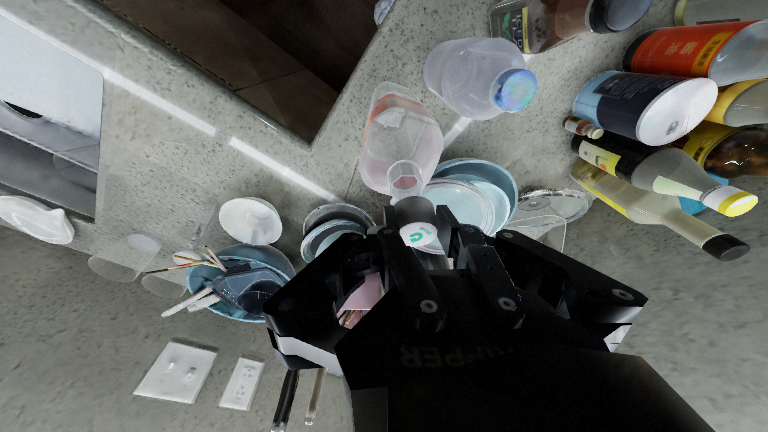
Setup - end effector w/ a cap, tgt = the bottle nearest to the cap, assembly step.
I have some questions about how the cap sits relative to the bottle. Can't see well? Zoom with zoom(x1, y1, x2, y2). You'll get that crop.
zoom(370, 150, 490, 270)
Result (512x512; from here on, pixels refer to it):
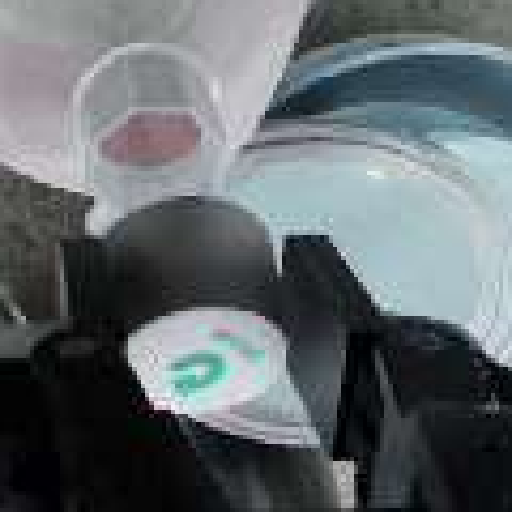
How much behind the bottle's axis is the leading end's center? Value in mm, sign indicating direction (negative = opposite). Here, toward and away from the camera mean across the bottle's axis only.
8.1
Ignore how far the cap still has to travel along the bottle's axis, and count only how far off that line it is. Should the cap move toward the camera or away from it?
toward
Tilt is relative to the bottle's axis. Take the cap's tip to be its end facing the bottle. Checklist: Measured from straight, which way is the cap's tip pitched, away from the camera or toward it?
The tip is pitched 13° toward the camera.
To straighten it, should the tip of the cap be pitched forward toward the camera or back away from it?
The tip should be pitched back away from the camera.
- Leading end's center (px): (180, 260)
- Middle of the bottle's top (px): (156, 168)
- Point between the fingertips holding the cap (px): (187, 286)
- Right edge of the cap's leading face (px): (273, 244)
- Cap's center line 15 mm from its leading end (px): (190, 326)
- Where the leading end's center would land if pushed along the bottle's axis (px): (168, 202)
